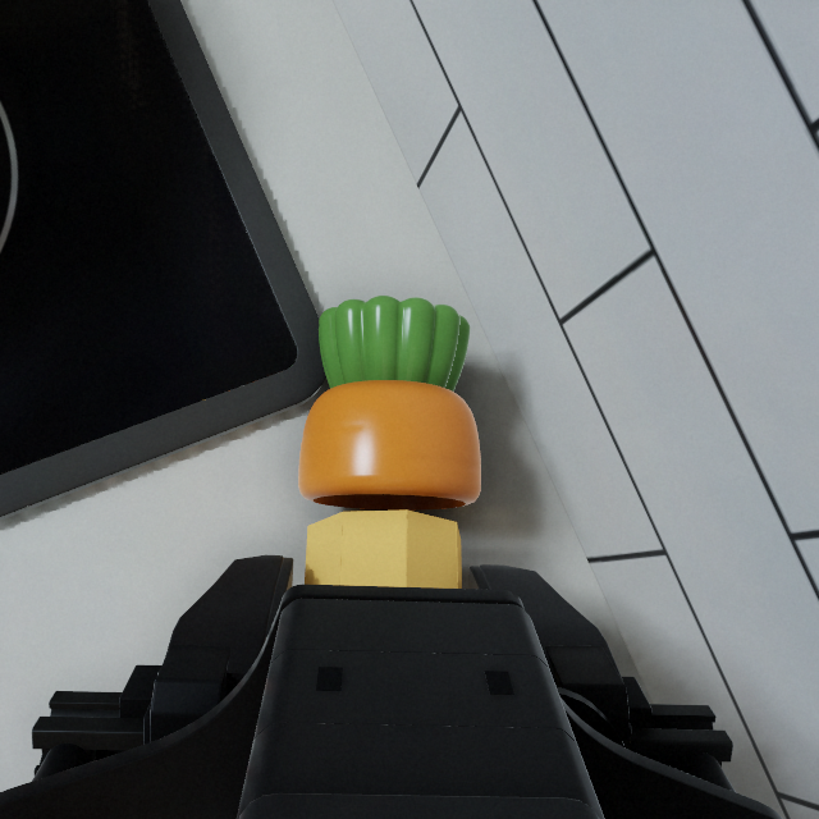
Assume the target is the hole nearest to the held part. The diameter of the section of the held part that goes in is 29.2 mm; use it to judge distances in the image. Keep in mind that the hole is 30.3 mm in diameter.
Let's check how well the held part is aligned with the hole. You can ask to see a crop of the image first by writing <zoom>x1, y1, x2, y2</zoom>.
<zoom>220, 400, 490, 670</zoom>
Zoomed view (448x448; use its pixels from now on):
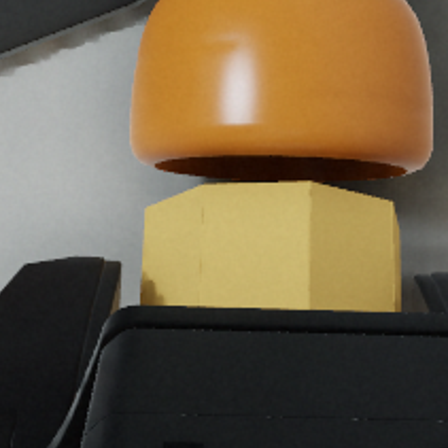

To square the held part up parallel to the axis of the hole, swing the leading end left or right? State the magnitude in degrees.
0°

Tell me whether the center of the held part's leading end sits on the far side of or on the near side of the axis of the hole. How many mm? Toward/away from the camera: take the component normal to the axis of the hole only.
Can't tell exactly from this view: somewhere between 9.0 mm to the near side and 2.0 mm to the far side. I'd look again from closer, or from another side.

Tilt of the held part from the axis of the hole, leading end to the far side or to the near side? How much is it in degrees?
far side, 12°

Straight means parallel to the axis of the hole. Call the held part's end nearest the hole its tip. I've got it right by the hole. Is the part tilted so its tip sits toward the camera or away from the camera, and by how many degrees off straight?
Tip away from the camera, 12°
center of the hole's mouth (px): x=280, y=168
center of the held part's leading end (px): x=275, y=218
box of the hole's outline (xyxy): [153, 154, 408, 180]
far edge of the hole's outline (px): x=280, y=180
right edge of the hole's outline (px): x=408, y=171
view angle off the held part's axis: 74°
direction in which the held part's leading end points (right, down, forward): [0.01, -0.92, 0.40]
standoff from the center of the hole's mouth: 5.9 mm
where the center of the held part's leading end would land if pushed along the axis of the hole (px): x=276, y=168
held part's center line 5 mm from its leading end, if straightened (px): x=274, y=260
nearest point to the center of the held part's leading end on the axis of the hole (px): x=279, y=218
